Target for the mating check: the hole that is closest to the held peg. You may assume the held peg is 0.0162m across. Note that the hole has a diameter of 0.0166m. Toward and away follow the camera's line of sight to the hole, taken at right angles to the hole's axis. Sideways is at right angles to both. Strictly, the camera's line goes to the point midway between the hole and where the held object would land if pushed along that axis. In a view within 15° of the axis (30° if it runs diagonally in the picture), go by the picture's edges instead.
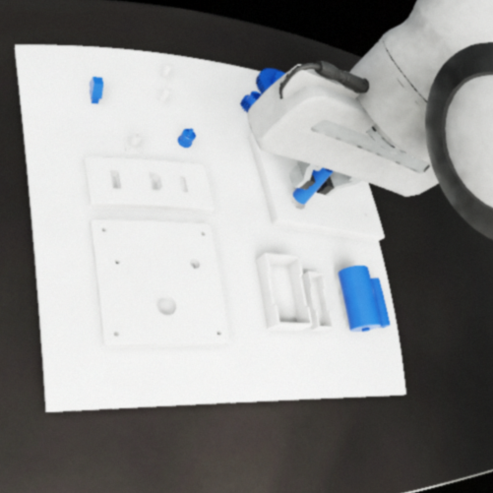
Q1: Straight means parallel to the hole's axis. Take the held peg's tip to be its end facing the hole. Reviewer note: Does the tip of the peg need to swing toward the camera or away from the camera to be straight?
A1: The tip needs to swing 11.3° away from the camera.
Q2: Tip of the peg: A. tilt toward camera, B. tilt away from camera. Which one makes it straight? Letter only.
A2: B
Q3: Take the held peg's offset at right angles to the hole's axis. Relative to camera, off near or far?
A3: Near
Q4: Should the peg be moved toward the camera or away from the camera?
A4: away from the camera
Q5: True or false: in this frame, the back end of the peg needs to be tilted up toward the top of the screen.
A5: False
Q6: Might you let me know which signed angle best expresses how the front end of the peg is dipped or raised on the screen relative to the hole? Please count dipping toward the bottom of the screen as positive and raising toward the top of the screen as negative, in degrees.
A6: +7.2°
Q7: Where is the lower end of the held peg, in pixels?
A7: (299, 198)
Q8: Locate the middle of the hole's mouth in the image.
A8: (298, 201)
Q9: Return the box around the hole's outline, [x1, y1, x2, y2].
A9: [291, 194, 305, 209]
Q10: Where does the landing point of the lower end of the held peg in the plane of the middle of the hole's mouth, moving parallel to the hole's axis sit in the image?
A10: (293, 202)
